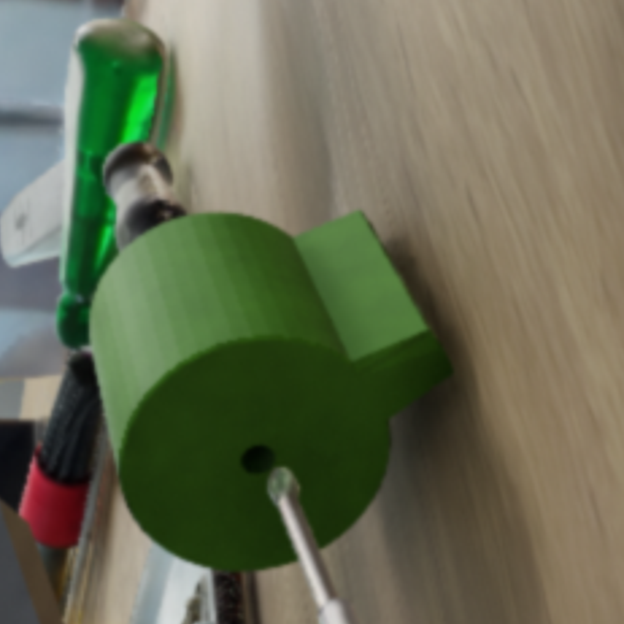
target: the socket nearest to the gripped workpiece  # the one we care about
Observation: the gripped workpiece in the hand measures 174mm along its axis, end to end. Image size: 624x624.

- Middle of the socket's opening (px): [258, 459]
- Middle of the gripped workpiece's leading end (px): [279, 476]
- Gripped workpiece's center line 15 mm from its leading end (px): [302, 535]
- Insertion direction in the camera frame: [-0.28, -0.48, 0.83]
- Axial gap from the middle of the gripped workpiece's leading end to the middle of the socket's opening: 12 mm
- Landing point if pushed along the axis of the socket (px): [264, 434]
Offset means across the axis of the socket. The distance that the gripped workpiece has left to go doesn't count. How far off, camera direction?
4 mm too close to the camera.
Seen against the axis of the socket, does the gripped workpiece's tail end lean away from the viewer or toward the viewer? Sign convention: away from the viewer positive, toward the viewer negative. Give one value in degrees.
+0.7
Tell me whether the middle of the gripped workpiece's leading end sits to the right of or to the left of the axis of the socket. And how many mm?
2 mm right
